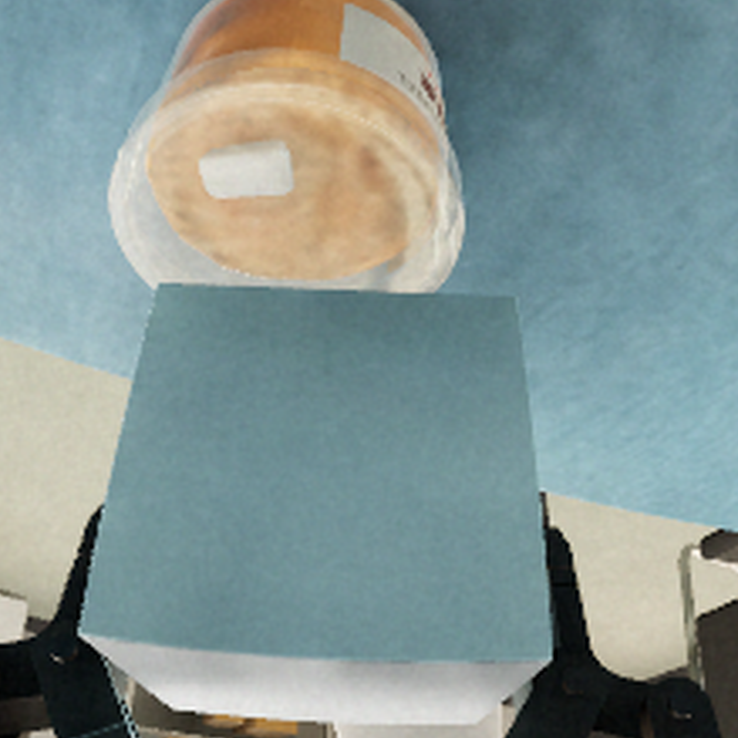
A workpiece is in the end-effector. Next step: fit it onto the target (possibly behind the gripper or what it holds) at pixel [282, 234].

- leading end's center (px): (336, 388)
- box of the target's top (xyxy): [109, 82, 464, 343]
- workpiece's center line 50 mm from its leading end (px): (323, 601)
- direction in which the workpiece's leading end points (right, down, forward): [0.03, -0.76, 0.65]
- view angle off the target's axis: 45°
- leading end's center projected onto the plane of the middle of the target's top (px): (343, 285)
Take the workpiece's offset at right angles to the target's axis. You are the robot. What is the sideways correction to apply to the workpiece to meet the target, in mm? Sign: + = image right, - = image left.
-16.0 mm
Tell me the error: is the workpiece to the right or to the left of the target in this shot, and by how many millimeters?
To the right, 16.0 millimeters
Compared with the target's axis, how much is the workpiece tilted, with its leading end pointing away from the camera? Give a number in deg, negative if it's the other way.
-1
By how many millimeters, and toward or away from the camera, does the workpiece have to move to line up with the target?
15.8 mm toward the camera.
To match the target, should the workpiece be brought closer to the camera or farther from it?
Closer
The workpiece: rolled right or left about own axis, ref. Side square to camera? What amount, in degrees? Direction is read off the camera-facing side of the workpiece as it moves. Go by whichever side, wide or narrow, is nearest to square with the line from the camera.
left, 2°
